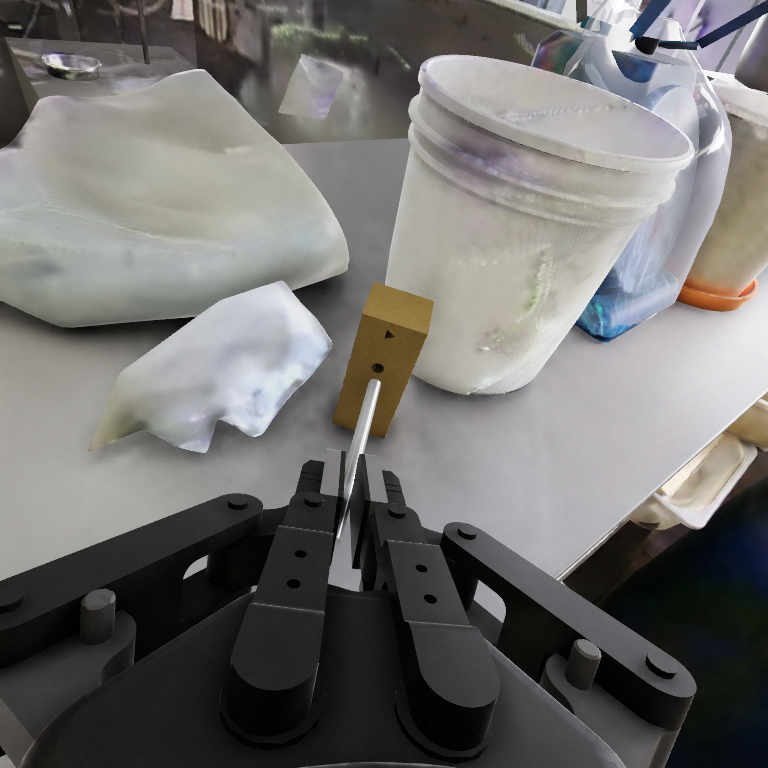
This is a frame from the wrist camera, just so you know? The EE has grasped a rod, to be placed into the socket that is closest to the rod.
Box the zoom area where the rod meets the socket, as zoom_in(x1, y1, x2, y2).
zoom_in(310, 340, 410, 440)
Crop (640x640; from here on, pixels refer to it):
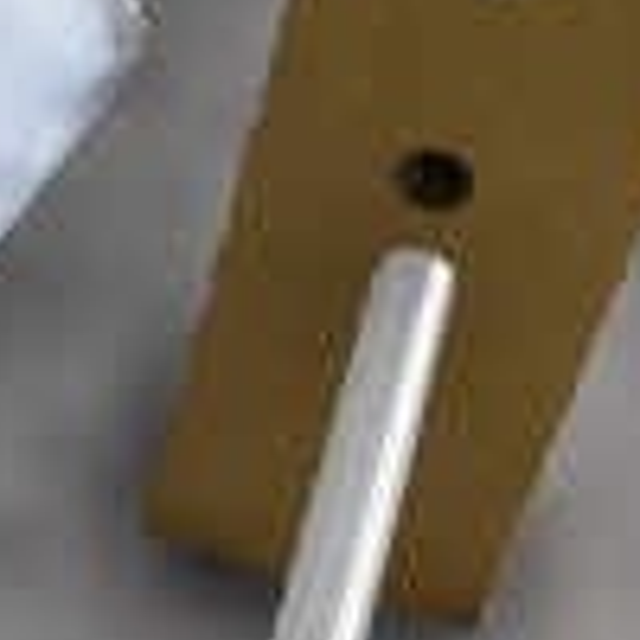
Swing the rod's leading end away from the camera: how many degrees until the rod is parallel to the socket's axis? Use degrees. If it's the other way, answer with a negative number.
-2
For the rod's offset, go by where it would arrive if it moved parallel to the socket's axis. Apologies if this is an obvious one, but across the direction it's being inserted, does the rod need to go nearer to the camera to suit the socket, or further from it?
further
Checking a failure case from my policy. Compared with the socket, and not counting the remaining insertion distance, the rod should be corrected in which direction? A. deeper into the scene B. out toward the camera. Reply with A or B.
A
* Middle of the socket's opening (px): (433, 181)
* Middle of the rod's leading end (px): (415, 278)
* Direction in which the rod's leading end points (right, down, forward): [0.16, -0.65, 0.74]
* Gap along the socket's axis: 15.8 mm
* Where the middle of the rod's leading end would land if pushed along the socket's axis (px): (453, 140)
